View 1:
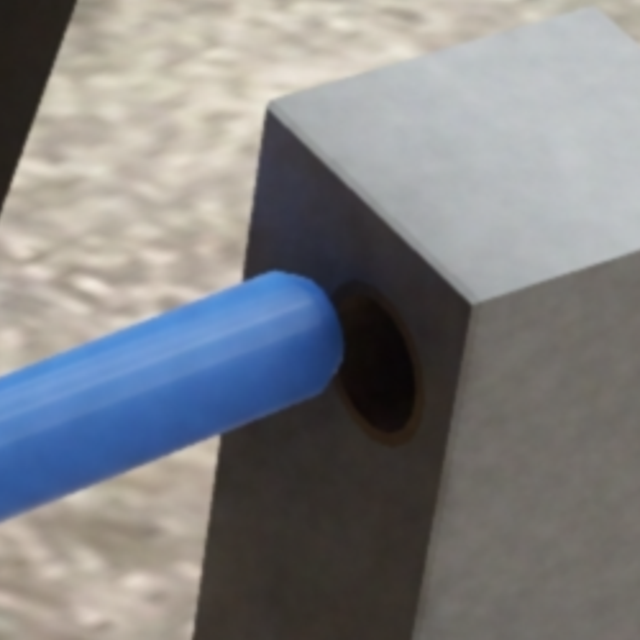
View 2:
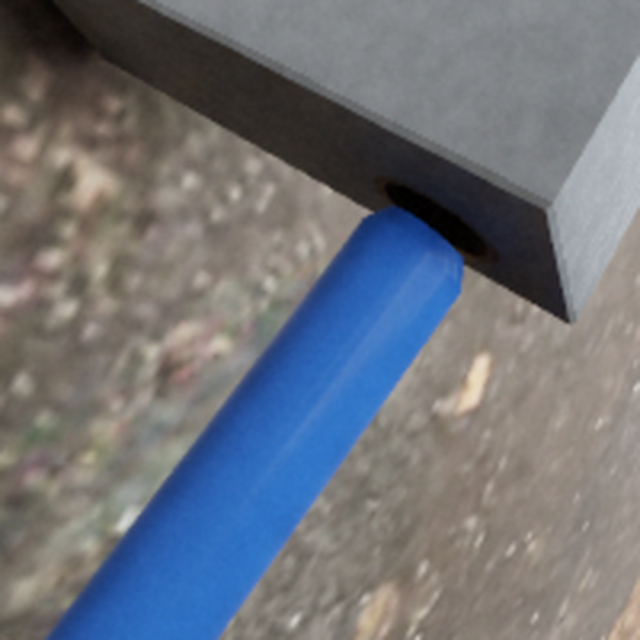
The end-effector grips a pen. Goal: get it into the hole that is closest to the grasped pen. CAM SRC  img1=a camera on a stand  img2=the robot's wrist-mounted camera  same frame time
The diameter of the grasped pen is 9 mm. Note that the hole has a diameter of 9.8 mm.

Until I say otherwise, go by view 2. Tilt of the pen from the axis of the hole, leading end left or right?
right
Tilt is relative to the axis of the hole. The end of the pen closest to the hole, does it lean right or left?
It leans right.
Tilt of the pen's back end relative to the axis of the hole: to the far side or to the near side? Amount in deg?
far side, 2°
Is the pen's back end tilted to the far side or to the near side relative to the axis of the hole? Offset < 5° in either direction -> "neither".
neither
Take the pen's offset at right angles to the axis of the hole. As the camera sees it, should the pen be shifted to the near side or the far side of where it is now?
the far side
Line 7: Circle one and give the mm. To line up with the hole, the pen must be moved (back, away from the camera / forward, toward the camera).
Back, away from the camera, 4.3 mm
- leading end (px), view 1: (315, 324)
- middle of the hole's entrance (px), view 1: (373, 363)
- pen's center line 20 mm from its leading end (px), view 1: (70, 421)
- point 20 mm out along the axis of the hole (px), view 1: (130, 444)
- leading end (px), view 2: (426, 234)
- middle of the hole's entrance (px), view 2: (435, 220)
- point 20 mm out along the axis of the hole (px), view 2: (295, 443)
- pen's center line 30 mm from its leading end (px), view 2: (166, 590)
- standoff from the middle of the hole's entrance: 2.4 mm
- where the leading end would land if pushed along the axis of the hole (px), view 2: (442, 209)
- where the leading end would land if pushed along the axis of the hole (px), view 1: (343, 315)
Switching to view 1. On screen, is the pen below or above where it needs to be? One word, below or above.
above
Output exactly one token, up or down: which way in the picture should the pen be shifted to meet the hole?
down
